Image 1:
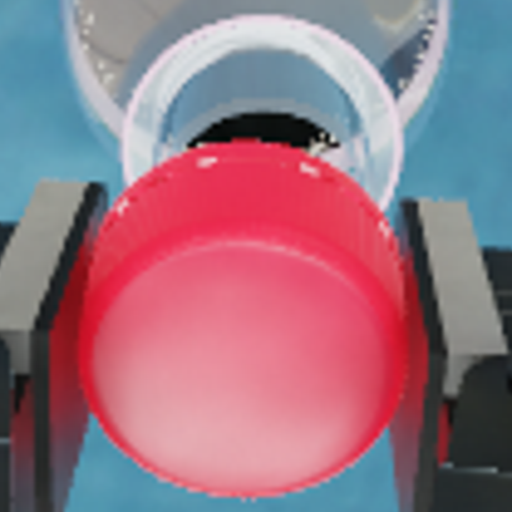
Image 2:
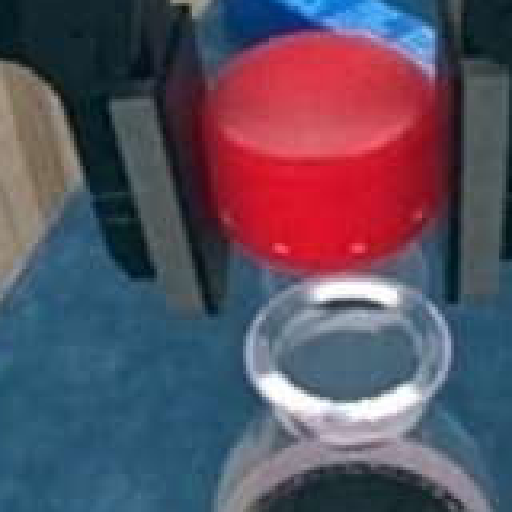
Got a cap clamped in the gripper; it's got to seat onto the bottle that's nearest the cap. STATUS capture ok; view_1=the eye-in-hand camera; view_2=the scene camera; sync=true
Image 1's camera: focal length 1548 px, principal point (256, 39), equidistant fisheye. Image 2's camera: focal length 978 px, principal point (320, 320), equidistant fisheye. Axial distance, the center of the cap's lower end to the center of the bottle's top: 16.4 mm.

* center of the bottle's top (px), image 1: (264, 205)
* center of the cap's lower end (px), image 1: (246, 282)
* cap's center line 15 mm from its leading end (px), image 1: (242, 363)
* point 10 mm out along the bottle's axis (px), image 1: (265, 243)
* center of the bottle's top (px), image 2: (345, 269)
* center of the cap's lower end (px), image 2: (327, 190)
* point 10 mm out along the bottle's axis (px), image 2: (342, 218)
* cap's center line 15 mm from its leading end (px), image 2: (319, 103)
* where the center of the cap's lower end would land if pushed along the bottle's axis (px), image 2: (332, 277)
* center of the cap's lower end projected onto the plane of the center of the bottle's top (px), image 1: (246, 217)

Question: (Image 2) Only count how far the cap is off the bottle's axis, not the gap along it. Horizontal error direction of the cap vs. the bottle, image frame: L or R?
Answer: L

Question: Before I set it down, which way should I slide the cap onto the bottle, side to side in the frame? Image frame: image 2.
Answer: Right

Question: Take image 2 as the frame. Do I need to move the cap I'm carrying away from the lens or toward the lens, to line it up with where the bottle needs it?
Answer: I need to move it away from the lens.

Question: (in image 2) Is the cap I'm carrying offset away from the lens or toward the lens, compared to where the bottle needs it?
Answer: It's offset toward the lens.

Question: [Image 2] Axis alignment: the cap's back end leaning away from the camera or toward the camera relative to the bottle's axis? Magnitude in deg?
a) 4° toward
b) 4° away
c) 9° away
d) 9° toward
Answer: a
